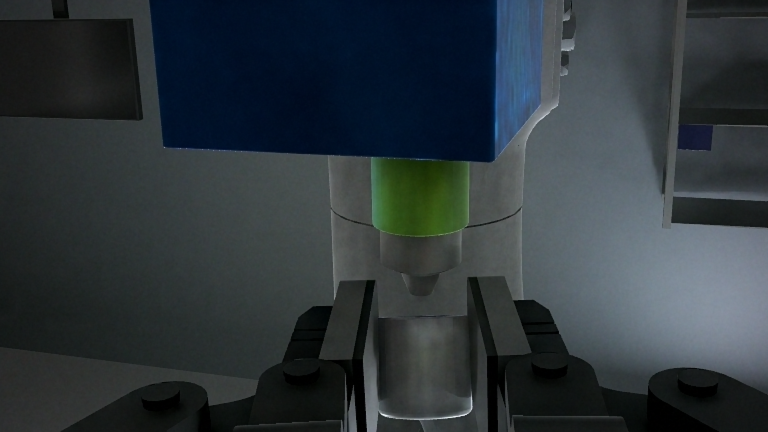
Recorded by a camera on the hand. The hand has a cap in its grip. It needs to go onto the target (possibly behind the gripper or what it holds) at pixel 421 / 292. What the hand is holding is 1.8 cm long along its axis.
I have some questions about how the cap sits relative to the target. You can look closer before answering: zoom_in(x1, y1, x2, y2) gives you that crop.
zoom_in(320, 212, 540, 432)
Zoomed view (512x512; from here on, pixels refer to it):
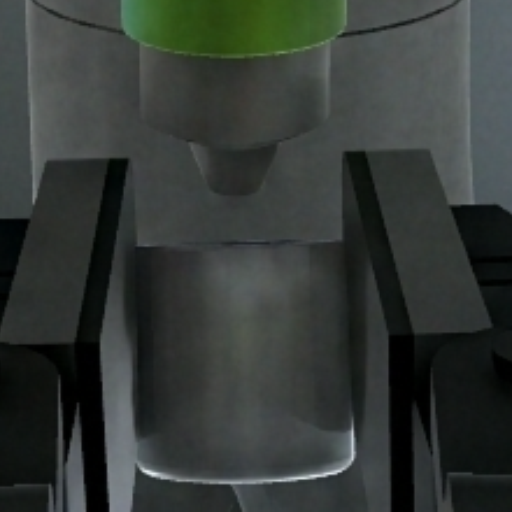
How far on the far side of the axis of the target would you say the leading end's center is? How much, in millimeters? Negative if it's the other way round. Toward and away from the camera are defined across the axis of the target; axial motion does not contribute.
0.1
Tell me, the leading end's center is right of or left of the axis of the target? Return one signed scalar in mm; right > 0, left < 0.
0.2
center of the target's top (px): [235, 186]
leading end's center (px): [238, 242]
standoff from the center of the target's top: 5.0 mm
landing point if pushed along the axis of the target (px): [237, 185]
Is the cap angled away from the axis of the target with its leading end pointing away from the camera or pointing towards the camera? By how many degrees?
22° away
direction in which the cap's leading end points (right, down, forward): [-0.03, -0.99, 0.10]
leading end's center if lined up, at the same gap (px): [235, 243]
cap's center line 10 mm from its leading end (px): [241, 365]
